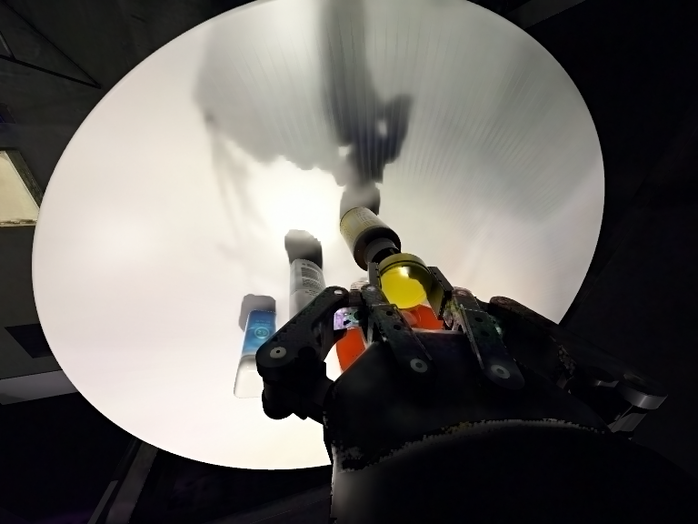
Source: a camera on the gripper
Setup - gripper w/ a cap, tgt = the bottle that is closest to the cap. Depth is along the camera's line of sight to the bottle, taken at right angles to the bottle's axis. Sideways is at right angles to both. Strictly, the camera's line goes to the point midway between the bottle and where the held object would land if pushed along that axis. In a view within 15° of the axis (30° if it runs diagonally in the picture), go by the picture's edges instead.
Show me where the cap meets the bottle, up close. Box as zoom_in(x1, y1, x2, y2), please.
zoom_in(320, 210, 440, 330)
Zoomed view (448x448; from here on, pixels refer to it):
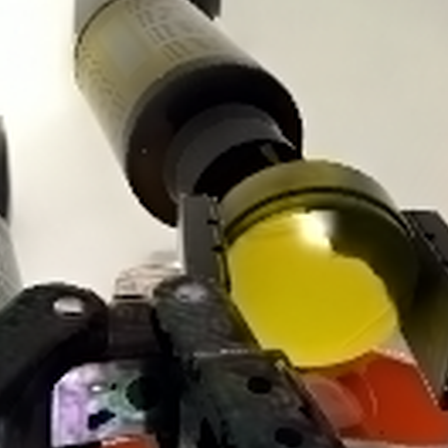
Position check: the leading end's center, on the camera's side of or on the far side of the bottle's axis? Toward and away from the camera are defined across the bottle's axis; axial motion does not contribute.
Camera's side
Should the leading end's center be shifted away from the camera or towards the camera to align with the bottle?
Away
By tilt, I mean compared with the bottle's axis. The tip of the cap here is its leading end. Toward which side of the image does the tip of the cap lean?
Right
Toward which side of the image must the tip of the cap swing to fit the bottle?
Left
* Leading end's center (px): x=301, y=246
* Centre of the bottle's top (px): x=251, y=197
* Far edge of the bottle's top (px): x=283, y=237
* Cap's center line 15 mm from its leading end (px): x=314, y=292
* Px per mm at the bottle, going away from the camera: 3.3
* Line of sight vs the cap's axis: 36 degrees
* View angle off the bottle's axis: 37 degrees
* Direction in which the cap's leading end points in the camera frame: [0.04, -0.51, 0.86]
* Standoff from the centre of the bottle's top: 34 mm
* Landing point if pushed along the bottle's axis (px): x=241, y=170
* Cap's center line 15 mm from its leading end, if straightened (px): x=335, y=288
